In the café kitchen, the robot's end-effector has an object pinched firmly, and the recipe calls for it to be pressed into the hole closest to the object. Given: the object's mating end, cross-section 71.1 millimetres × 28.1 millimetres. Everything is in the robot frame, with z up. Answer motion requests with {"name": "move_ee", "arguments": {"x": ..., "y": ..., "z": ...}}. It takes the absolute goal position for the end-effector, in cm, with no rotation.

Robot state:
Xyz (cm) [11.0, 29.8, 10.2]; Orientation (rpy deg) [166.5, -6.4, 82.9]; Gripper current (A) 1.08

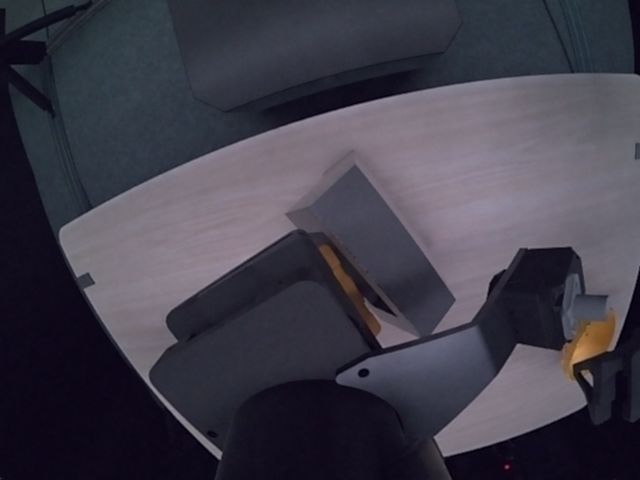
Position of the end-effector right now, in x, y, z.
[11.0, 29.8, 10.2]

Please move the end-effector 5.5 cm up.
{"name": "move_ee", "arguments": {"x": 11.0, "y": 29.8, "z": 15.7}}
